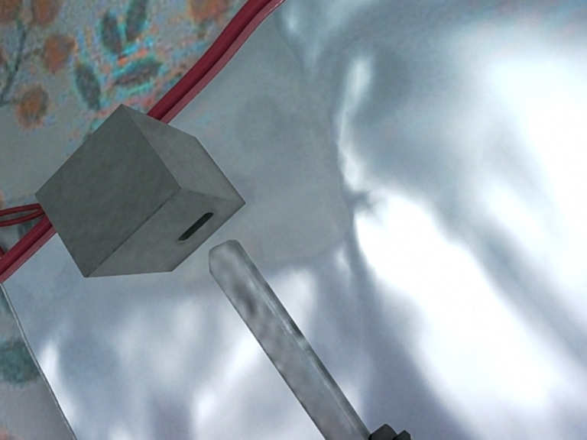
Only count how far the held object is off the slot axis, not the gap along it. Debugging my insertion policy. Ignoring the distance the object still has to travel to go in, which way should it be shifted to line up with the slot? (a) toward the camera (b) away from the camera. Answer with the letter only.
a
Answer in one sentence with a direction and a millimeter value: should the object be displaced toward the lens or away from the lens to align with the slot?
It should be displaced 1.7 mm toward the lens.
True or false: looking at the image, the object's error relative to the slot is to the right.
True
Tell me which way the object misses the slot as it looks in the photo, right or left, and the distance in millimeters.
Right, 1.9 millimeters
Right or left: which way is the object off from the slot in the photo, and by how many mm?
Right, 1.9 mm
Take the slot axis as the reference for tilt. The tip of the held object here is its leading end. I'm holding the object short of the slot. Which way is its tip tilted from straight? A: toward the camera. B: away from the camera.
A
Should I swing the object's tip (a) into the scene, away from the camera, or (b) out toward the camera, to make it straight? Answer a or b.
a
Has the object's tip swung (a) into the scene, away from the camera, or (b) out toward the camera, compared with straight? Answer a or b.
b
